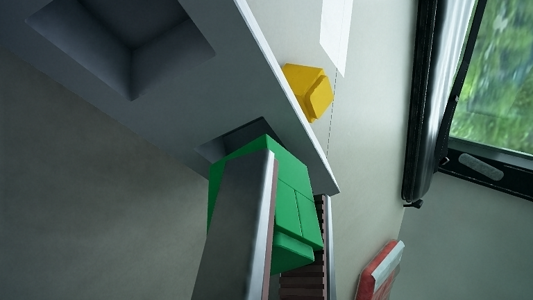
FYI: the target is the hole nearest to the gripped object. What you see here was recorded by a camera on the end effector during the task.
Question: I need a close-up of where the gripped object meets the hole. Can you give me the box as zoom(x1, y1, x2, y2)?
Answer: zoom(160, 30, 390, 260)
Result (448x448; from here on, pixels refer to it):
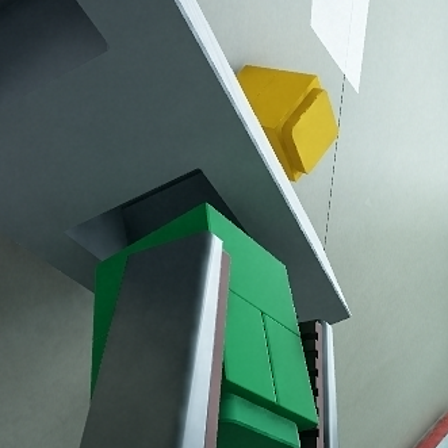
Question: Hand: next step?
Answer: Swing the gripped object's back end 8.0 degrees right and 5.3 degrees to the far side, pivoting on its leading end. Turn it 13.5 degrees clockwise, as seen from its back end. Move the gripped object 4.7 mm left and 4.1 mm to the near side. Then slide it straight in.
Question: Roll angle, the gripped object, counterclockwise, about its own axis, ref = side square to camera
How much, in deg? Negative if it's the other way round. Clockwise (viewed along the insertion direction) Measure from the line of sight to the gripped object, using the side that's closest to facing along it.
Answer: +35.5
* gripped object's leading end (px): x=192, y=265
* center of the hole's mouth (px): x=164, y=234
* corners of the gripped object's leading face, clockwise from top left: x=94, y=265, x=205, y=200, x=286, y=266, x=183, y=316
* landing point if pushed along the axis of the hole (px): x=185, y=239
